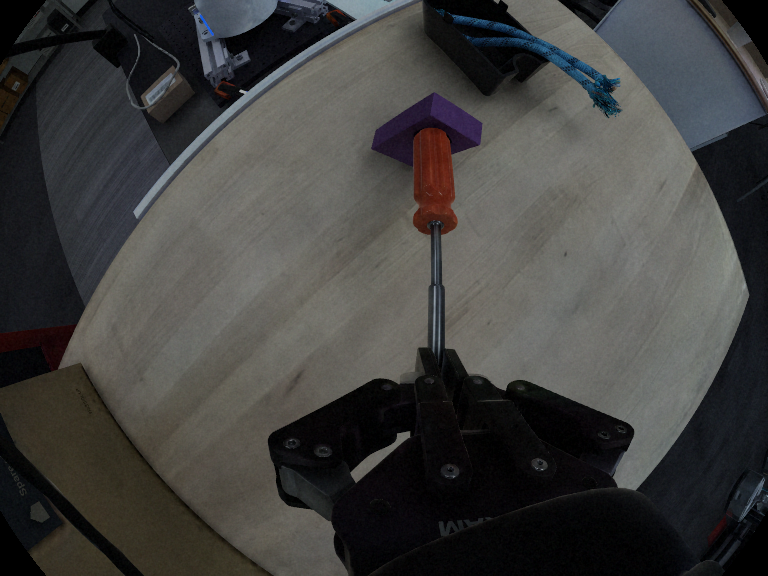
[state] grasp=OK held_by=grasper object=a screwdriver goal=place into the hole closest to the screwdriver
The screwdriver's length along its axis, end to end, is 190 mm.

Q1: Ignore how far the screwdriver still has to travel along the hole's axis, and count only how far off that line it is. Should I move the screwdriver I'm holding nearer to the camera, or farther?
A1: I should move it farther.
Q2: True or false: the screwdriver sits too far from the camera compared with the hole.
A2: False
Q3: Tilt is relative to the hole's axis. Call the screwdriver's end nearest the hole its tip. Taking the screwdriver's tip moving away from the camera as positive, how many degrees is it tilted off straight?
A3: 19°
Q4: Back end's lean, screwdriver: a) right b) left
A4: a
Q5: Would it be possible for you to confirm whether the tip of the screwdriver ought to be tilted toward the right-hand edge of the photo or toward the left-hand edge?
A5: It ought to be tilted toward the right-hand edge.
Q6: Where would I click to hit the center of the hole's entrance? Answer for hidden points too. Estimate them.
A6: [432, 138]
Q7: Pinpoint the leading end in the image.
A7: [431, 138]
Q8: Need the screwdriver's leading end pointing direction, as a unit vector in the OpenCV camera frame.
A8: [0.05, -0.94, 0.34]
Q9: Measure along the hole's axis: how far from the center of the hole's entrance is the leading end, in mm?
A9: 4.2 mm
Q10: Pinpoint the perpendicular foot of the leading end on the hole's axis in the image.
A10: [431, 142]
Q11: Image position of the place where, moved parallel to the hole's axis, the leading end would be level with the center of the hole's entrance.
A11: [432, 133]
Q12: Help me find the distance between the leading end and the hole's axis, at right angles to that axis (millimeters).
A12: 7.9
